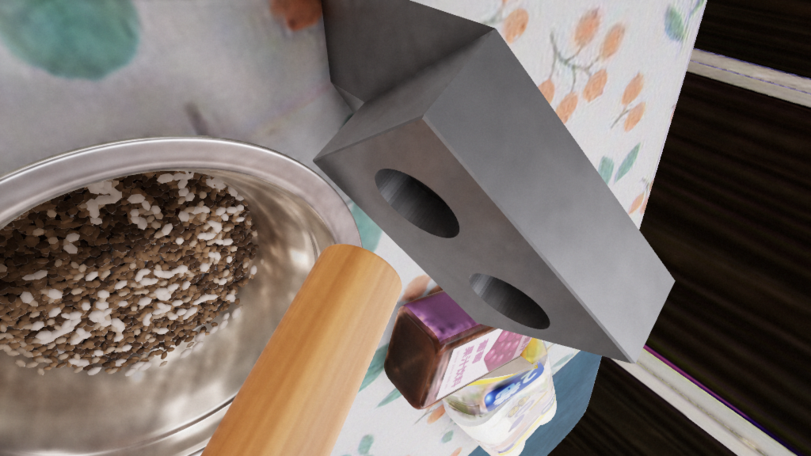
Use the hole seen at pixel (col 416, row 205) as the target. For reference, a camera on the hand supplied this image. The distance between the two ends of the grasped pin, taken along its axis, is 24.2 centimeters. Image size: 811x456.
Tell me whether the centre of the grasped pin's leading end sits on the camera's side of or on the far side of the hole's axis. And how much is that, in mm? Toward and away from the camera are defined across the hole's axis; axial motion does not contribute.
far side, 19 mm
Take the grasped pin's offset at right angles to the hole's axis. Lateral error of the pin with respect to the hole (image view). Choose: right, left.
Left
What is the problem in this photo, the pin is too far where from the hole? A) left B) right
A
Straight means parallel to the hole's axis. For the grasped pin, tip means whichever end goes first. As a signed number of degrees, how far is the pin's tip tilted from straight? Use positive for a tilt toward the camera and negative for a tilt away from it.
-18.5°
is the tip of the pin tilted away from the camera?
yes
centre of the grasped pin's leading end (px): [361, 271]
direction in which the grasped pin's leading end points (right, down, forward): [0.34, -0.72, 0.61]
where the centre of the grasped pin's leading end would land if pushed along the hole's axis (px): [400, 221]
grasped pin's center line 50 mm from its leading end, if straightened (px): [248, 418]
